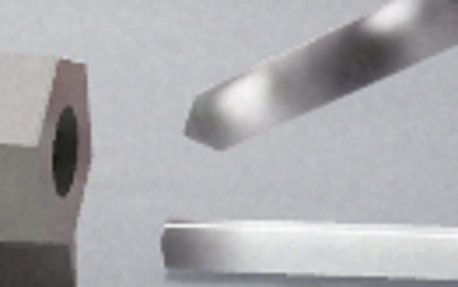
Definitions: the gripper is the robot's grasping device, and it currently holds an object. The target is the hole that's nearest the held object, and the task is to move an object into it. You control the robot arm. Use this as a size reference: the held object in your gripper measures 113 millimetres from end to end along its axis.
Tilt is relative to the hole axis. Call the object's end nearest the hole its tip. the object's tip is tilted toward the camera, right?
no
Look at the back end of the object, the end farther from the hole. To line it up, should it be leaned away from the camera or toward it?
Away
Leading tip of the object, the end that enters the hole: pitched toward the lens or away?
Away
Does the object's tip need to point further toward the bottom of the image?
No
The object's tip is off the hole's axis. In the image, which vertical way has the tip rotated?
Down
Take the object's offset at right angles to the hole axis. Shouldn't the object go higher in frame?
No
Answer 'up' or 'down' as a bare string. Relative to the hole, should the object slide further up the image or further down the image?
down
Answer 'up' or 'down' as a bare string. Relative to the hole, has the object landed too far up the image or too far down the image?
up
